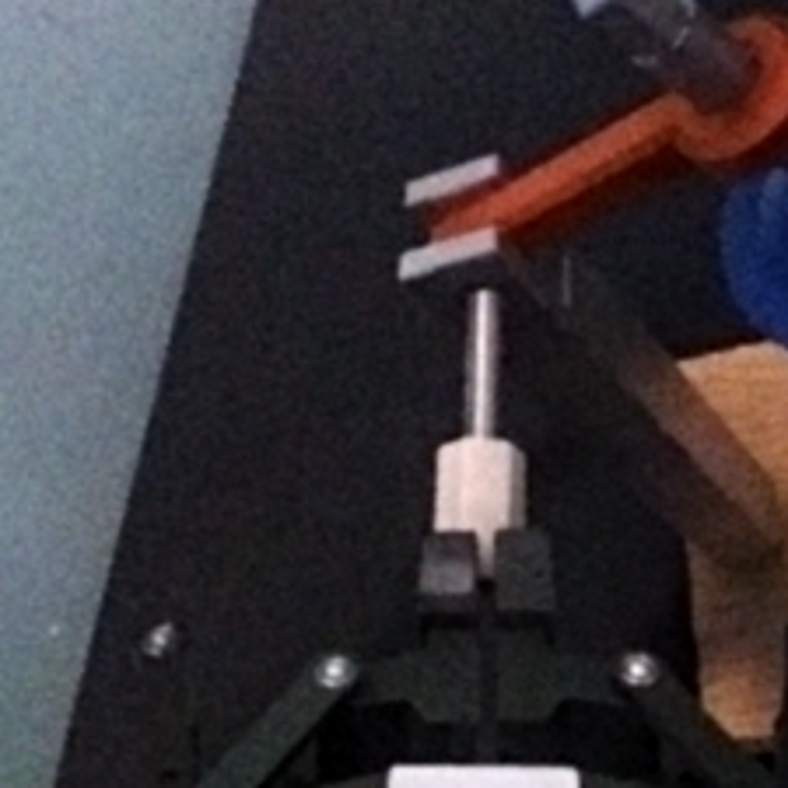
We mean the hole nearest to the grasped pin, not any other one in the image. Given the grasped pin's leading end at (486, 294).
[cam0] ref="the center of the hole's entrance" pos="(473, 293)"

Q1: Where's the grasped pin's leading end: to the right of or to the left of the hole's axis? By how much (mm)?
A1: 2.3 mm right
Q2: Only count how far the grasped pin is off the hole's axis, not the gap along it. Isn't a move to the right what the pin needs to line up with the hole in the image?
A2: No
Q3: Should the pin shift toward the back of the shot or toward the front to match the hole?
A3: Toward the back
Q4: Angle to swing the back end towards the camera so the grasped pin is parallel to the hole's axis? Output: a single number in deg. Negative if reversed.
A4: +7.9
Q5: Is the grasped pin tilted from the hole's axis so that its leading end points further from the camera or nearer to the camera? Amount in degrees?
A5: 7.9 degrees nearer
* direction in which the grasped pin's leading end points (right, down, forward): [0.03, -0.87, 0.49]
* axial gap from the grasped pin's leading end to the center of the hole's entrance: 2.8 mm
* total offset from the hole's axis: 4.7 mm
